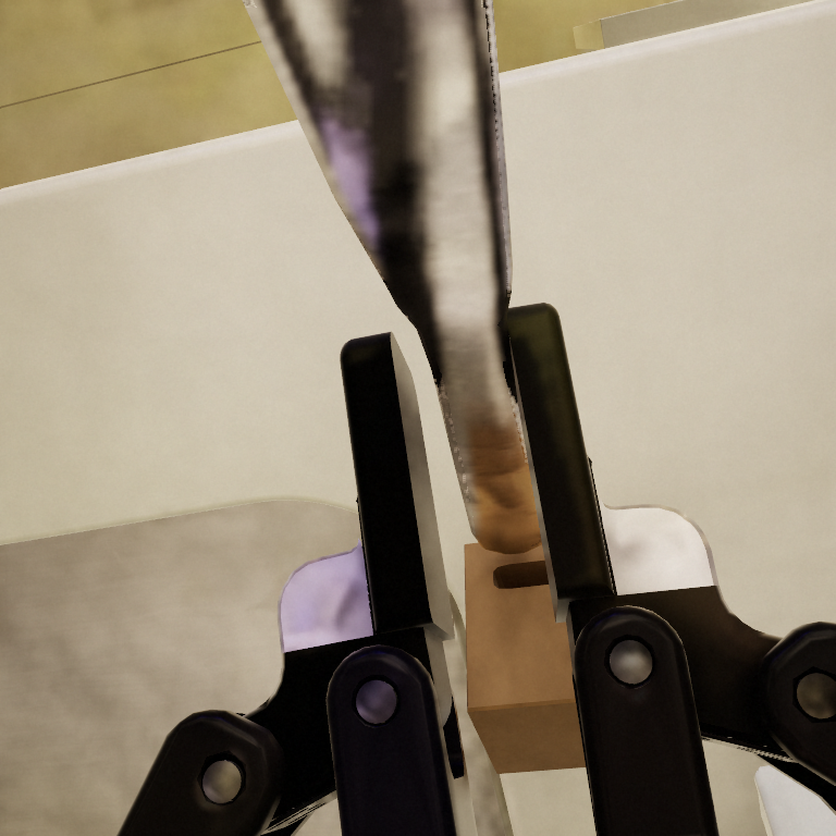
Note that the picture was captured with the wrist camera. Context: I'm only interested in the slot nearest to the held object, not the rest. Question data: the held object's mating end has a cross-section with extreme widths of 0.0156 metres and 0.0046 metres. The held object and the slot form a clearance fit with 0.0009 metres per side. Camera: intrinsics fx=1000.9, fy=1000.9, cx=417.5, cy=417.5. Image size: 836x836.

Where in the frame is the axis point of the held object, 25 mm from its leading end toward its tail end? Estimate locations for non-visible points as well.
(507, 515)
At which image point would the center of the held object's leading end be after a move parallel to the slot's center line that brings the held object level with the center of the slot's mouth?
(517, 556)
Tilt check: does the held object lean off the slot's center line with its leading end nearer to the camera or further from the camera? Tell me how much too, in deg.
18.9° further
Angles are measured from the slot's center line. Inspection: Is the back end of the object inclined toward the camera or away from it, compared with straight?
The back end is inclined 18.9° toward the camera.
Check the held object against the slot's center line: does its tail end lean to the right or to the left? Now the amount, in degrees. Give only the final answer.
1.1° right
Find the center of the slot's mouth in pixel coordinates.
(531, 573)
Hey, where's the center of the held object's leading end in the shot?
(514, 547)
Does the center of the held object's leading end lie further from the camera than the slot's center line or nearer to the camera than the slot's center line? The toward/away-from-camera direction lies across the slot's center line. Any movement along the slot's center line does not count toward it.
further
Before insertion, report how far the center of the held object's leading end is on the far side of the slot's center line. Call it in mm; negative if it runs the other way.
5.4
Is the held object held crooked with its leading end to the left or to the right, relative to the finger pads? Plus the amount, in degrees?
0.2° right
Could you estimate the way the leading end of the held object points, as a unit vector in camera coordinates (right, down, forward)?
[0.15, 0.37, 0.92]
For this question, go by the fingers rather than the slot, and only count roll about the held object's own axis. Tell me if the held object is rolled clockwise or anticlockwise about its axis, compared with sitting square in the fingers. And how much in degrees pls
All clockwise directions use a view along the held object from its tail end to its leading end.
3.4° clockwise
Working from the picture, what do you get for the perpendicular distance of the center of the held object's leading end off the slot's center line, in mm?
5.7
